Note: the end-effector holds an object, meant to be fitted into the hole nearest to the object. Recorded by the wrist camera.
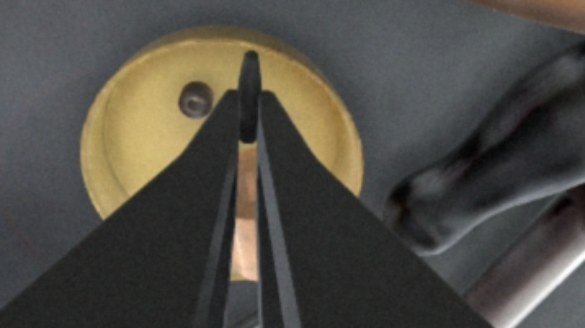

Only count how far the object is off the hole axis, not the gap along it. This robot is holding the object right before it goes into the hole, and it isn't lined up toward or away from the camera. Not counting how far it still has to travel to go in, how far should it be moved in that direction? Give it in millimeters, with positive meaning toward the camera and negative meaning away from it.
-3.2 mm
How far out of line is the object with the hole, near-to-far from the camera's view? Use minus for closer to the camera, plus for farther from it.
-3.2 mm
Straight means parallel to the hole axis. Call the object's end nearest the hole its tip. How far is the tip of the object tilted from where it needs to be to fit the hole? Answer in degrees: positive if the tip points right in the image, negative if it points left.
-8°
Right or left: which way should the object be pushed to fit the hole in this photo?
It should be pushed to the left.
